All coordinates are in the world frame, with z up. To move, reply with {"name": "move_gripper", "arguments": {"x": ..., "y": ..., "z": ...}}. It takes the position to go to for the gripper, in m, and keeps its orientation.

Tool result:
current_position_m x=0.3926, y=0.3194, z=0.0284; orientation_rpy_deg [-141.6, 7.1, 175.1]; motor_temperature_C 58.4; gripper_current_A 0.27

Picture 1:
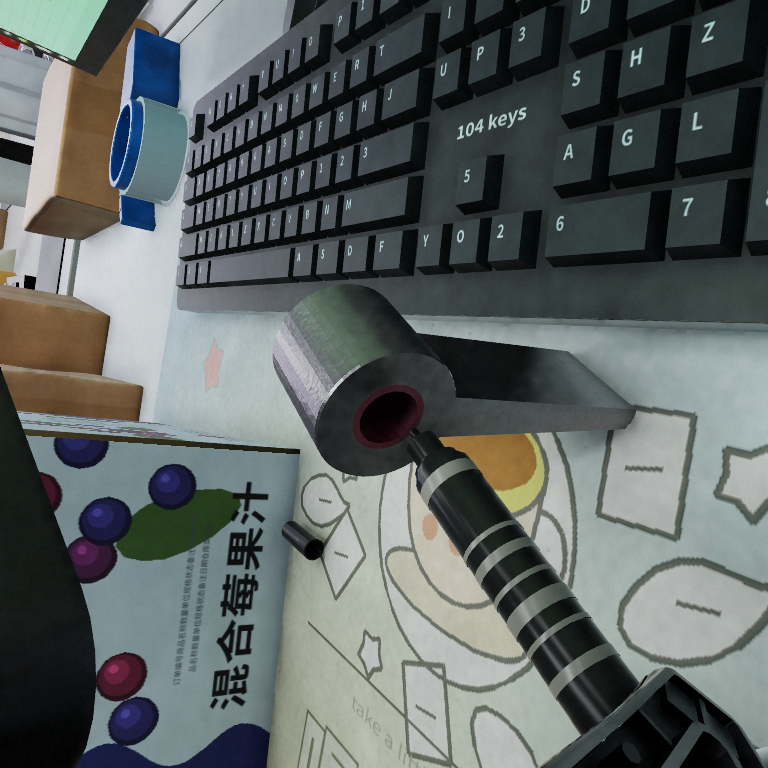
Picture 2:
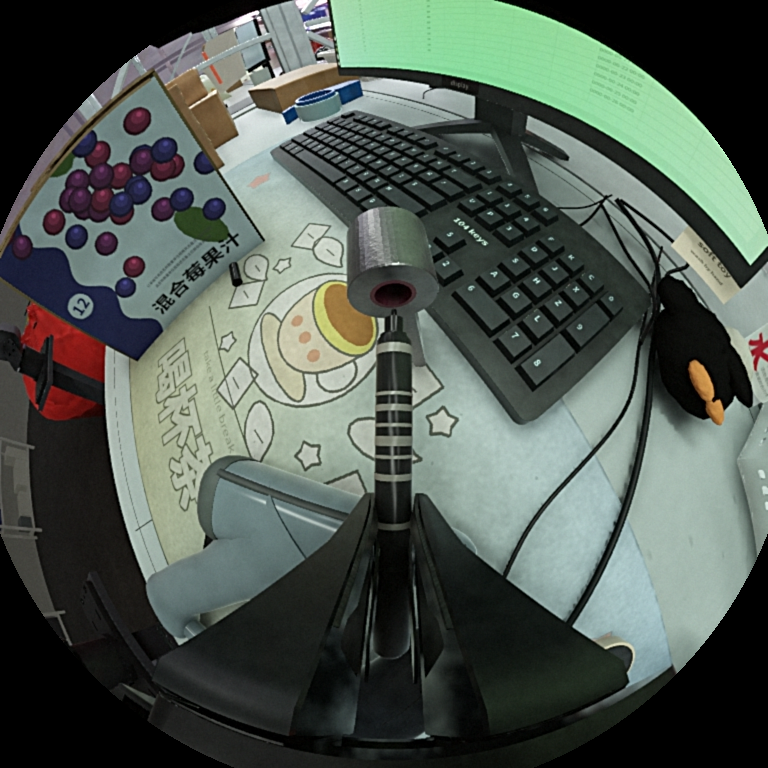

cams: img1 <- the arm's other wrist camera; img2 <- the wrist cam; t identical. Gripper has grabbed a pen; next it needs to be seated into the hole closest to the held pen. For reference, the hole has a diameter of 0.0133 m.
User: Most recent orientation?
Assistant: [-141.6, 7.1, 175.1]
